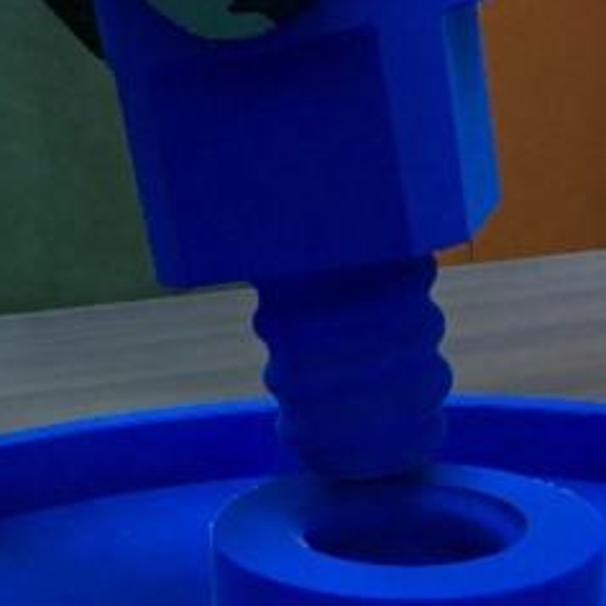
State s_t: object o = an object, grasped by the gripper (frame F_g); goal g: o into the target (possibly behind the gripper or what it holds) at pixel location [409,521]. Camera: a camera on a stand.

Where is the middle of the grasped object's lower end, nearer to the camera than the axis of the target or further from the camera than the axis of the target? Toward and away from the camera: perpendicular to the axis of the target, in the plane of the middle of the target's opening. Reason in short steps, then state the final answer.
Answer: Bottom at [374, 457], target at [409, 521]
Gap along the axis ≈ 2.1 mm
Pushed straight in, it lands at [374, 474]
Its miss has a component of 47.3 px further from the camera
Scale that way ≈ 2.87 px/mm
Offset = 47.3 / 2.87 = 16.5 mm
So: Further
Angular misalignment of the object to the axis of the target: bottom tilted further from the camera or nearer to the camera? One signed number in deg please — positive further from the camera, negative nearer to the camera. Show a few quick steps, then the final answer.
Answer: If it were straight, the object would be seen about 72° from end-on
It's seen about 74° from end-on
Its tail end leans 74 - 72 = 2° further from the camera, so its bottom points nearer to the camera
So: -2
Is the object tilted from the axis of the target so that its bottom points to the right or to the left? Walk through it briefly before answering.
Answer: Bottom at [374, 457]
30 mm back along its center line: [332, 206]
If it were straight, that would be at [374, 203]
The difference has a component of 42.7 px to the left
At about 8.86 px/mm, that's 42.7 / 8.86 = 4.8 mm
Its tail end leans asin(4.8 / 30) = 9° that way, so its bottom points to the right
So: Right
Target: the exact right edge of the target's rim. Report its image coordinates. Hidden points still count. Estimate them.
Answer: [528, 522]
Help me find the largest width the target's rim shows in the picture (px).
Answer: 235 px
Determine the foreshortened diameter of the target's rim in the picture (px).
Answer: 81 px
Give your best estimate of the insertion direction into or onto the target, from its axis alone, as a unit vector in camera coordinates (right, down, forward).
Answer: [0.02, 0.93, 0.37]
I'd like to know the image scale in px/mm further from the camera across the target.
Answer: 3.1
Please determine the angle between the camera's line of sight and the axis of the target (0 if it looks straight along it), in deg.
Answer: 70 degrees
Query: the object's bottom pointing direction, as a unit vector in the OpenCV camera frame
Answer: [0.18, 0.92, 0.33]
